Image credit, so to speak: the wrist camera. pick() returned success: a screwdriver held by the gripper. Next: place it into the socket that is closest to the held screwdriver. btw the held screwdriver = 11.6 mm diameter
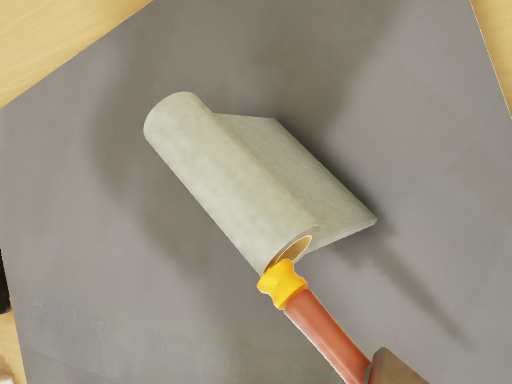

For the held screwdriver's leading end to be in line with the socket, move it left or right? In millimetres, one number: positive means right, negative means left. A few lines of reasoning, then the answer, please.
Leading end at [271, 271], socket at [292, 253]
Gap along the axis ≈ 1.4 mm
Pushed straight in, it lands at [268, 267]
Its miss has a component of 27.5 px left
Scale that way ≈ 3.6 px/mm
Offset = 27.5 / 3.6 = 7.6 mm
=> +7.6
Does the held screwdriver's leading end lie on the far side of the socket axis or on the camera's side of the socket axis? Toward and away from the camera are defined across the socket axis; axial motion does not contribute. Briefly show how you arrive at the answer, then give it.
Leading end at [271, 271], socket at [292, 253]
Gap along the axis ≈ 1.4 mm
Pushed straight in, it lands at [268, 267]
Its miss has a component of 4.8 px towards the camera
Scale that way ≈ 0.95 px/mm
Offset = 4.8 / 0.95 = 5.1 mm
=> camera's side
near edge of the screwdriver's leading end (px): [268, 268]
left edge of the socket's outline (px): [274, 269]
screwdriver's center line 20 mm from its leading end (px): [322, 329]
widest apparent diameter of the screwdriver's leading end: 43 px
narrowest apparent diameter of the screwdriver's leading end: 10 px
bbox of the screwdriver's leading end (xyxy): [255, 256, 288, 286]
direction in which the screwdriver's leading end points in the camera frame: [-0.63, -0.68, 0.37]
